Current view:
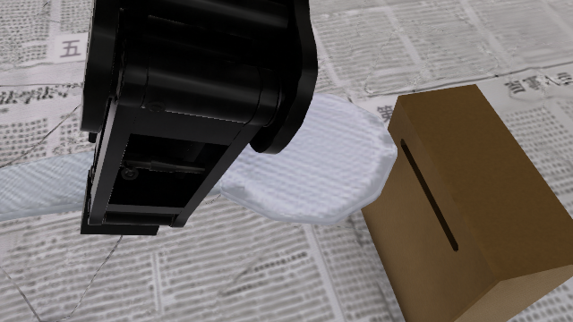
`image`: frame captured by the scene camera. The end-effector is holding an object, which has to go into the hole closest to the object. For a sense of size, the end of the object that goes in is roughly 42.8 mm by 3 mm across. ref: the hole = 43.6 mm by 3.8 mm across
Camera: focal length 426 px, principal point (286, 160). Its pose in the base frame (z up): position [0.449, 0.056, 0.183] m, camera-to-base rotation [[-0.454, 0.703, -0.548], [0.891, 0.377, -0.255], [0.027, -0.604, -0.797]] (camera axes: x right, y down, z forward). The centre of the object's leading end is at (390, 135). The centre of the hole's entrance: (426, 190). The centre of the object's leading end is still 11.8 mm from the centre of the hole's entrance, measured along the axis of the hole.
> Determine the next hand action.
Shift the object 19 mm toward the bottom of the picture and 7 mm to the far side. Then push it straight in.
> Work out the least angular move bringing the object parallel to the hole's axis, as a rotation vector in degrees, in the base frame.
[0, 0, 1]
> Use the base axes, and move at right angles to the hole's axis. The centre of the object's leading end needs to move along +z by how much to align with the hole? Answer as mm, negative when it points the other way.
-17
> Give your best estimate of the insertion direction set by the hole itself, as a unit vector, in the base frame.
[-0.64, 0.76, 0.00]
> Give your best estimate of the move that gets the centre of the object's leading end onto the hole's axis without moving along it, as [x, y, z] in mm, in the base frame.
[9.1, 7.6, -16.5]
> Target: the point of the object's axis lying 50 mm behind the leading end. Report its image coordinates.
(227, 160)
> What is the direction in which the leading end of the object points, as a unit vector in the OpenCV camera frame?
[0.98, -0.15, 0.15]
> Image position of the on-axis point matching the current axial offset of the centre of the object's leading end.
(392, 196)
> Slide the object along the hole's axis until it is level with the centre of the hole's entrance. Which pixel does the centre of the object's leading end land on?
(426, 129)
